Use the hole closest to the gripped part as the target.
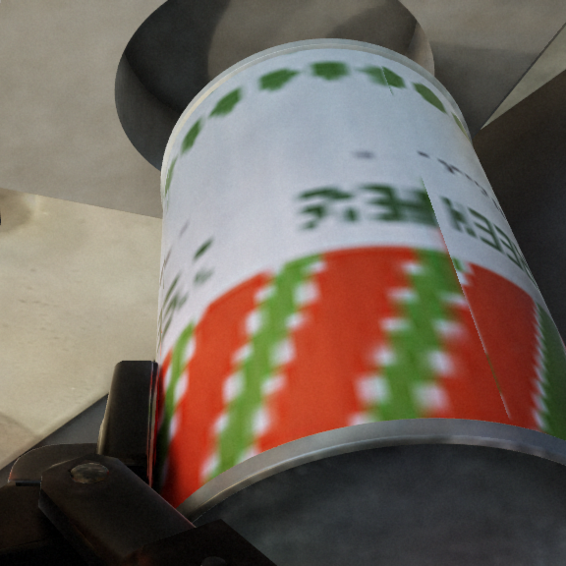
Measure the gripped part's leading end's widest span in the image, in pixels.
313 px
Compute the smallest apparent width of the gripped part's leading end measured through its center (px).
260 px
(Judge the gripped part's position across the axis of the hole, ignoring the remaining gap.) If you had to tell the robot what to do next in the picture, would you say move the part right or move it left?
I'd say move it left.
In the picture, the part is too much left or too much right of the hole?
Too much right
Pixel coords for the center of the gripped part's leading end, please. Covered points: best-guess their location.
[315, 184]
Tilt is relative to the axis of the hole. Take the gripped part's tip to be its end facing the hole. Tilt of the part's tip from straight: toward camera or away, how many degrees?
Away, 16.5°
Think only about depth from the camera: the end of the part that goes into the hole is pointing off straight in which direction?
Away from the camera
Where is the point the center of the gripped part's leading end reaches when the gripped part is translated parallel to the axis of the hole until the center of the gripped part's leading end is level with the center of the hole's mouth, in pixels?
[310, 137]
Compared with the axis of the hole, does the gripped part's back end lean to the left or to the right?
right
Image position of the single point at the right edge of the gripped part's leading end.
[471, 164]
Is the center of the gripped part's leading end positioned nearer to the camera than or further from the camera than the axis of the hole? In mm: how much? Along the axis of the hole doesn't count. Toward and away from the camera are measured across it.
further, 14.4 mm
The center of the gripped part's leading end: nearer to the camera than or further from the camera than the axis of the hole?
further
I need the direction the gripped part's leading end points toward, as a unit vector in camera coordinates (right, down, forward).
[-0.01, -0.63, 0.78]
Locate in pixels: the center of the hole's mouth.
[273, 99]
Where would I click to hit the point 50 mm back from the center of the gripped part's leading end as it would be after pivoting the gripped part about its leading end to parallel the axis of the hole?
[335, 364]
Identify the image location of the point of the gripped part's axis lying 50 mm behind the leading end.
[341, 320]
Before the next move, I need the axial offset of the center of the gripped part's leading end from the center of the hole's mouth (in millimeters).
15.5 mm
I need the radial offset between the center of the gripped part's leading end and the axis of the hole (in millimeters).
16.5 mm
